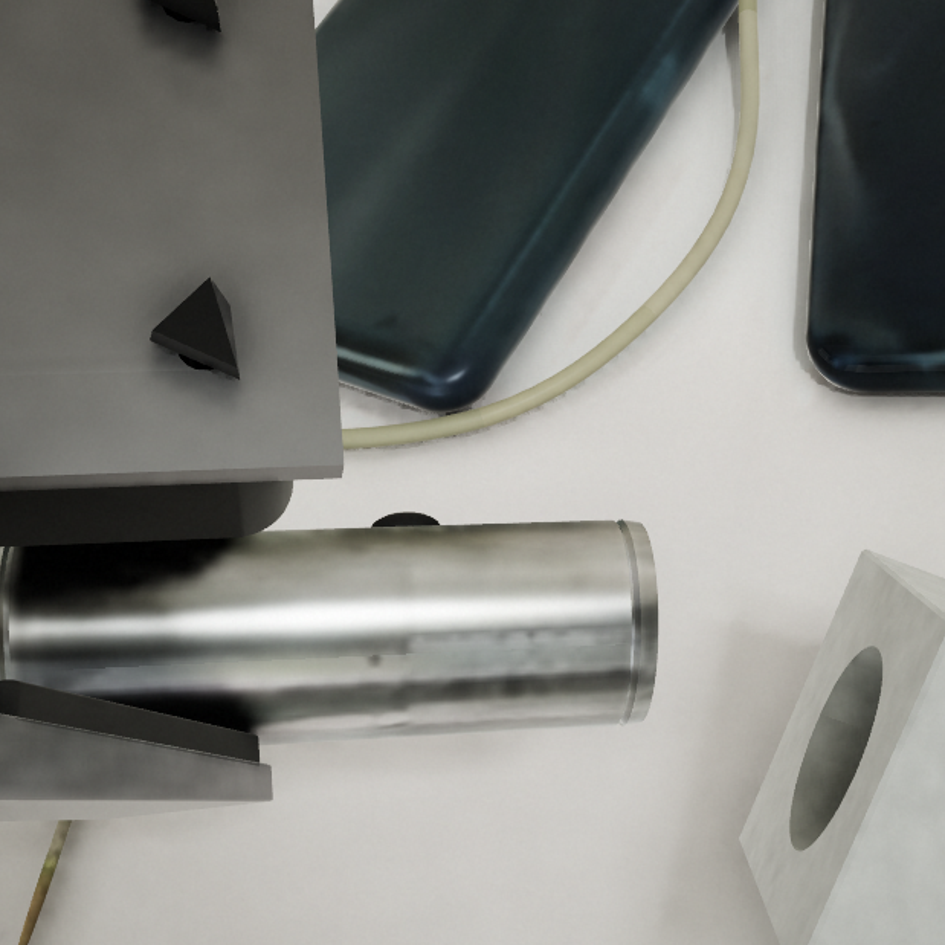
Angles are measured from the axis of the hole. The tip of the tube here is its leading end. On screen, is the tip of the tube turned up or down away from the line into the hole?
up

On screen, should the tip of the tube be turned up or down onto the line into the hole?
down

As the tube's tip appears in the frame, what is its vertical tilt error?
Tip tilted up

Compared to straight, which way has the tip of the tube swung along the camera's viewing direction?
Away from the camera

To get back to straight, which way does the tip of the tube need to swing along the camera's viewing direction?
Toward the camera

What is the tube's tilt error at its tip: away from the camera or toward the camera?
The tip is off by 5° away from the camera.

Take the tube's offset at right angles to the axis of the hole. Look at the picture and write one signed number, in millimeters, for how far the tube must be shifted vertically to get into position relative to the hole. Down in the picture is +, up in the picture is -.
+6 mm

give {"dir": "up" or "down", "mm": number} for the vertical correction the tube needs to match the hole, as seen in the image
{"dir": "down", "mm": 6}

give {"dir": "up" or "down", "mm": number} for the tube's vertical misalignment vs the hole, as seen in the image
{"dir": "up", "mm": 6}
